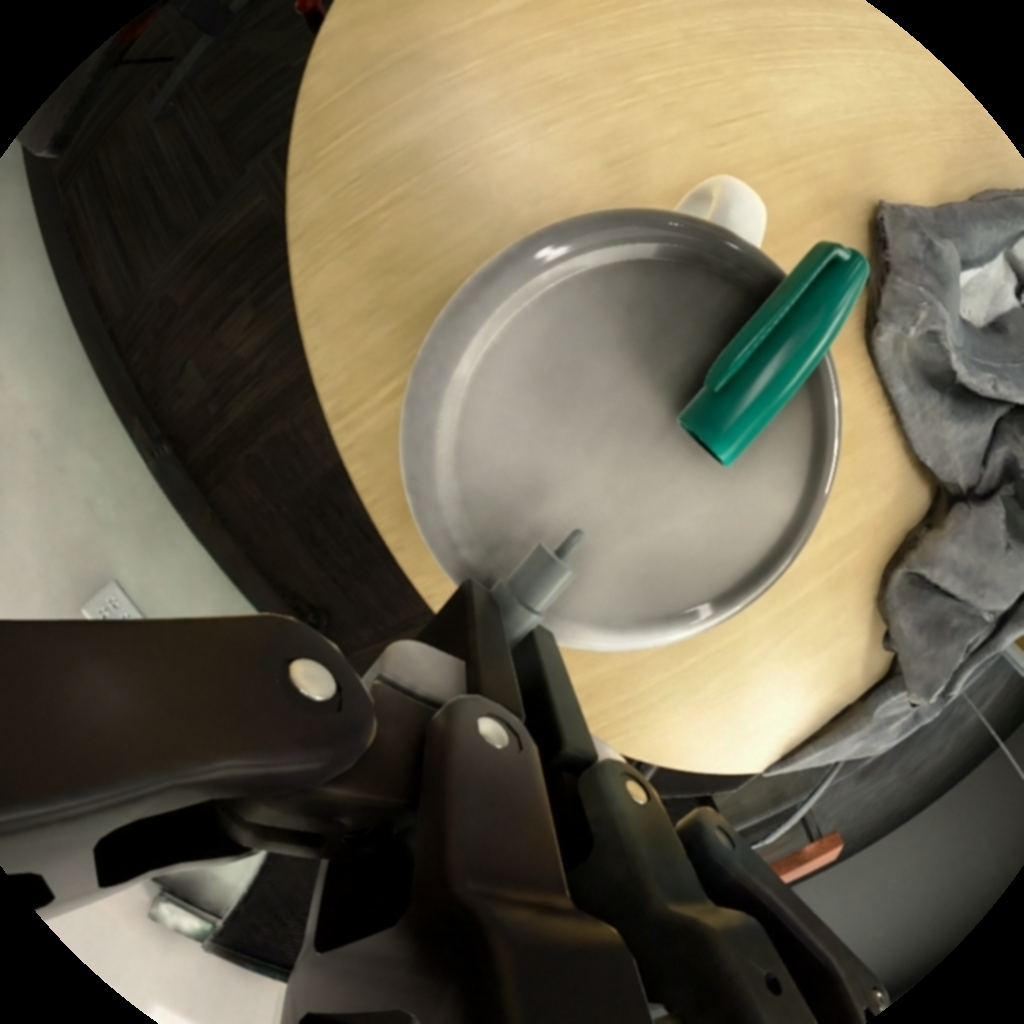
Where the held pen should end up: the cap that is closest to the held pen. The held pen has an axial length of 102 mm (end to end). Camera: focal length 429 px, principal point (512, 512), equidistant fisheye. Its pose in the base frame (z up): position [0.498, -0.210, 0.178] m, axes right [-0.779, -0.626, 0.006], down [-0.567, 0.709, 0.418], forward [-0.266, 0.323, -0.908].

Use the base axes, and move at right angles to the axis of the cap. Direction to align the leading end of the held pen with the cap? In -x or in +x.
-x

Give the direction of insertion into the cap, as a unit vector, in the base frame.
[0.00, -1.00, 0.01]

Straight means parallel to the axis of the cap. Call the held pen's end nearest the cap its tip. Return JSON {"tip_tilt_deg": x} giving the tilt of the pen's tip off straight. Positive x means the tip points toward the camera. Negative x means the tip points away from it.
{"tip_tilt_deg": -10}

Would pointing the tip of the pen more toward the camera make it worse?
No

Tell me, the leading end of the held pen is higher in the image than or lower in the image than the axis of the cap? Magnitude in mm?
higher, 4.8 mm

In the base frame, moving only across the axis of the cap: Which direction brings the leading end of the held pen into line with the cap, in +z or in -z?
+z

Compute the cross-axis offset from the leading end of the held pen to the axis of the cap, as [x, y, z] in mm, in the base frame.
[-4.4, 0.0, 1.9]

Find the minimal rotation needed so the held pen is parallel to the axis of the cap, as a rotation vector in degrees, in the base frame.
[-11, 0, 1]

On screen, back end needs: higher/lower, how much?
Higher, 4°

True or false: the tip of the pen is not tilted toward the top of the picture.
False
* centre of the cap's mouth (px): (701, 443)
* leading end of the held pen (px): (582, 530)
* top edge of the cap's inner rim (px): (679, 421)
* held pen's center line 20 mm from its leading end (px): (513, 608)
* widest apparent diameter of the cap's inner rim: 62 px
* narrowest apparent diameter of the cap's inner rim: 5 px
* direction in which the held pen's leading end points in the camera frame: [0.63, -0.76, -0.15]
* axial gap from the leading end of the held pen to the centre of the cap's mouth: 26.4 mm
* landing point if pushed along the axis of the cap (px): (682, 424)
